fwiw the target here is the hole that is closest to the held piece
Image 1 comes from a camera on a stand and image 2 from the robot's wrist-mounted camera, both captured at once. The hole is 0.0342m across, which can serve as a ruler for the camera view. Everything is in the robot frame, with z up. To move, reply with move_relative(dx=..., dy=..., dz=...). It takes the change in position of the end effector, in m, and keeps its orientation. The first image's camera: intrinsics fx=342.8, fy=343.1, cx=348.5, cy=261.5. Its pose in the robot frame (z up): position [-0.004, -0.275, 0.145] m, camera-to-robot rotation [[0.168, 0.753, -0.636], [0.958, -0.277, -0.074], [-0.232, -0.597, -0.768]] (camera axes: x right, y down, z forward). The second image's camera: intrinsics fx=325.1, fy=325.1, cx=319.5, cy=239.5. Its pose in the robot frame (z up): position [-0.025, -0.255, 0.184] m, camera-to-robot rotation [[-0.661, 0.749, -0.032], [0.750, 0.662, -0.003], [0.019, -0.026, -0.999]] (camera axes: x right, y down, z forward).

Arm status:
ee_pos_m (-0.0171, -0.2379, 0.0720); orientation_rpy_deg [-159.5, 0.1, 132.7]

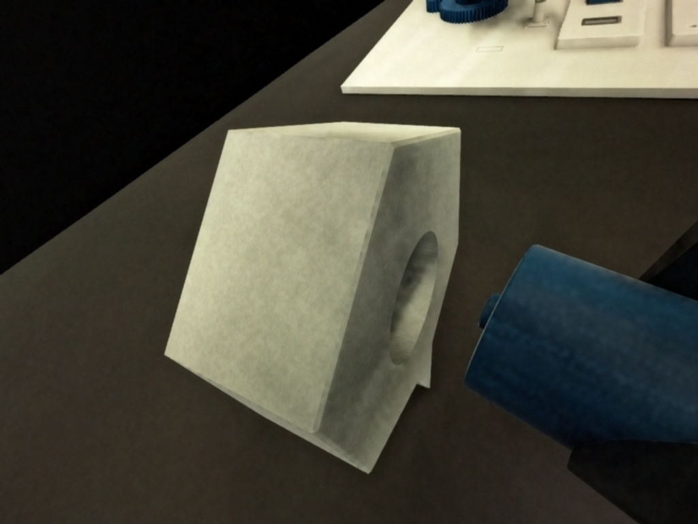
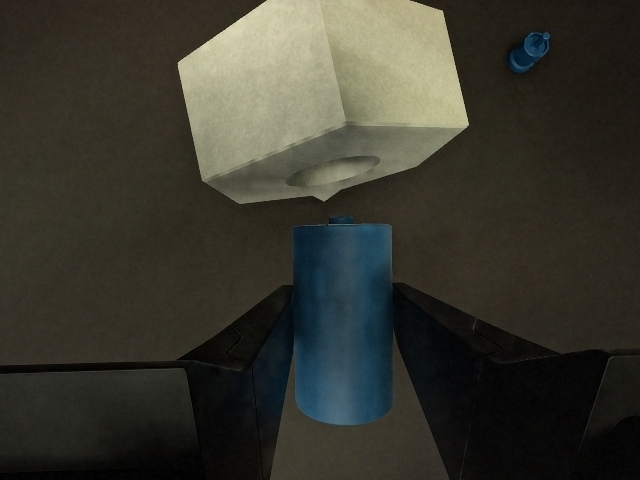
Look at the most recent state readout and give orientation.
[-159.5, 0.1, 132.7]
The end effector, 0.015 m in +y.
move_relative(dx=0.0000, dy=0.0150, dz=0.0000)
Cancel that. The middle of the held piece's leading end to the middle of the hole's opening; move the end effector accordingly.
move_relative(dx=-0.0105, dy=-0.0125, dz=-0.0058)
